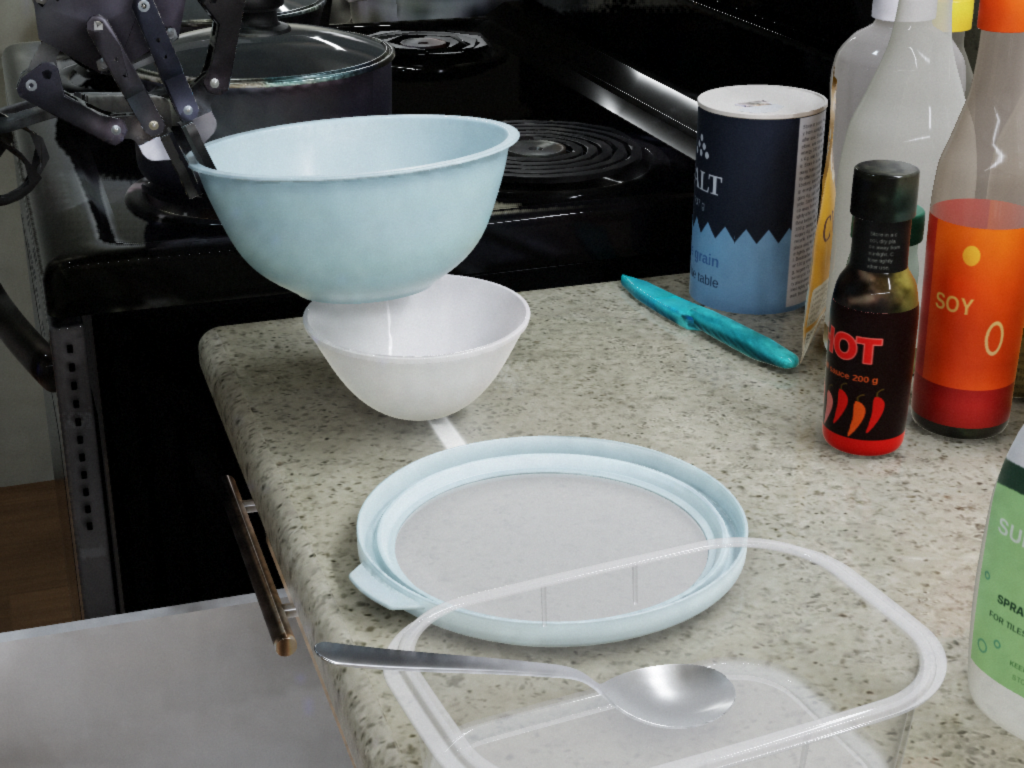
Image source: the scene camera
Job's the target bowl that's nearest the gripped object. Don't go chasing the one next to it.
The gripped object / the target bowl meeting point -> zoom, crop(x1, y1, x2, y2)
crop(140, 40, 690, 590)
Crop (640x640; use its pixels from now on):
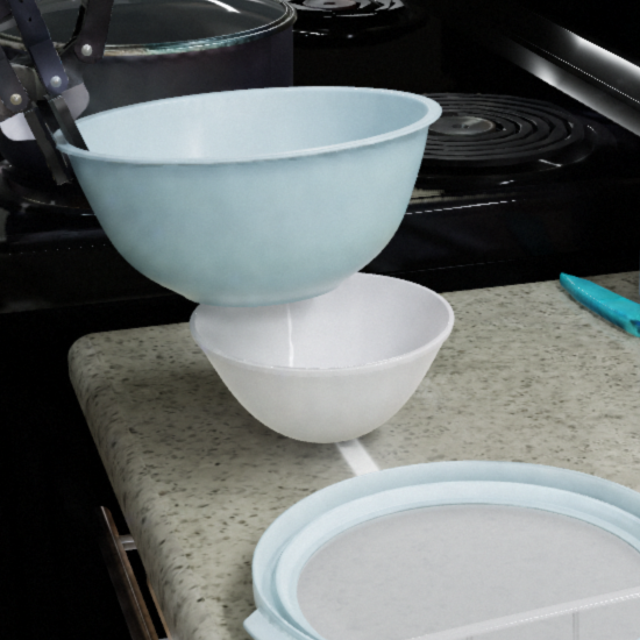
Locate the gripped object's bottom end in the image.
(263, 284)
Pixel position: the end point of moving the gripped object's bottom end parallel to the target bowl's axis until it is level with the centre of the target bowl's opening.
(264, 308)
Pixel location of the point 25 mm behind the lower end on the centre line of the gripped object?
(258, 235)
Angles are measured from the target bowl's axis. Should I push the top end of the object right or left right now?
Right
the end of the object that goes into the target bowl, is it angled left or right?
right
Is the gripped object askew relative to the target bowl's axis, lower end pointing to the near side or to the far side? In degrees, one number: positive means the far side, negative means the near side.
-5
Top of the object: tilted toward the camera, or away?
Away
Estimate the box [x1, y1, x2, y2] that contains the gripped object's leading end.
[179, 263, 346, 307]
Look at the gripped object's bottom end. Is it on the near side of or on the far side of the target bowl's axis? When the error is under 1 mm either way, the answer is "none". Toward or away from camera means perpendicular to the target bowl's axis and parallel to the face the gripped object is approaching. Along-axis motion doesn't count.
far side
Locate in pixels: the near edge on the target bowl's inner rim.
(325, 367)
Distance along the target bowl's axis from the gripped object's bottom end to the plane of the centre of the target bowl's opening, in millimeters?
12.4 mm
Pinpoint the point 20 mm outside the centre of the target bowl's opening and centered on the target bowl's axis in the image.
(321, 280)
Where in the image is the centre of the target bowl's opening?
(322, 319)
